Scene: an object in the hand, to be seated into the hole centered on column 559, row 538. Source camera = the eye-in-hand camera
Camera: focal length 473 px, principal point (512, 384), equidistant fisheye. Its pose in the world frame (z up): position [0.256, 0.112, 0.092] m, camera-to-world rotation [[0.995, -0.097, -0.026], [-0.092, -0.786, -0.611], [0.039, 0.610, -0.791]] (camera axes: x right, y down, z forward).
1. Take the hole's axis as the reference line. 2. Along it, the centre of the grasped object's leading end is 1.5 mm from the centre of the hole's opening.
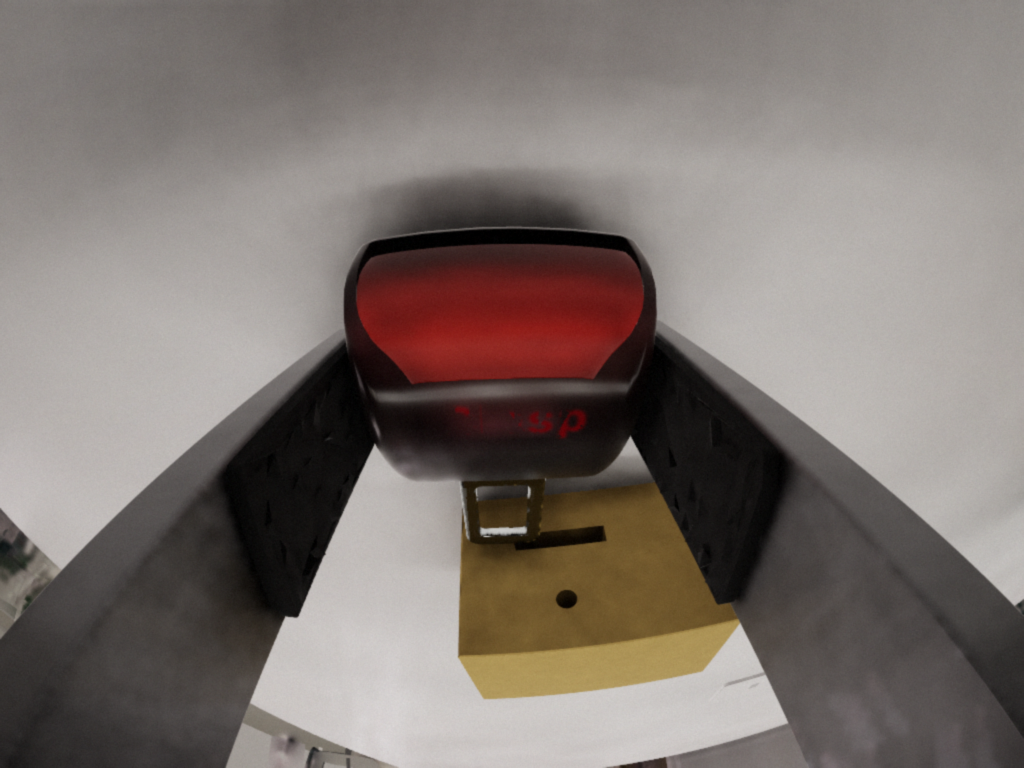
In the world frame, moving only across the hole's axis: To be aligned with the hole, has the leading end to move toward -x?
no
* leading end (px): (503, 540)
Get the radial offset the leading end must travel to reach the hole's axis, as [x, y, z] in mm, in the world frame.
[15.9, 0.0, 0.1]
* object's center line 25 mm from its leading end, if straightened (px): (492, 485)
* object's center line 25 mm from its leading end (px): (502, 489)
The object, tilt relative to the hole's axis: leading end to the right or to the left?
left
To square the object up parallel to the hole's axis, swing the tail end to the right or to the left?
left
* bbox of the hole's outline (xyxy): [512, 525, 606, 549]
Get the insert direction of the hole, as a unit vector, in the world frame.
[0.00, -1.00, 0.00]
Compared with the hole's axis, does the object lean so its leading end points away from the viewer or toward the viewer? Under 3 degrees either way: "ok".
away
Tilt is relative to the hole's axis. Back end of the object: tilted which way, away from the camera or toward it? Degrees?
Toward the camera, 4°
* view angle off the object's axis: 30 degrees
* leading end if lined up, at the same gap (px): (559, 535)
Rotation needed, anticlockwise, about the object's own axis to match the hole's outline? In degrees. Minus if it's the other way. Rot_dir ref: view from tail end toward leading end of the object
0
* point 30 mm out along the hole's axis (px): (556, 470)
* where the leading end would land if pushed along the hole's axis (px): (504, 543)
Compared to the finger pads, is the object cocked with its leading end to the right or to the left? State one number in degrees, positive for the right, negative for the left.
-1
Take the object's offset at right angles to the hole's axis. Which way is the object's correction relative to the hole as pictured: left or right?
Right
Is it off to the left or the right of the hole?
left
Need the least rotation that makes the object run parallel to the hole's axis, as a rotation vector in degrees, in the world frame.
[-4, 0, 5]
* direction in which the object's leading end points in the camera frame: [-0.01, 0.75, 0.66]
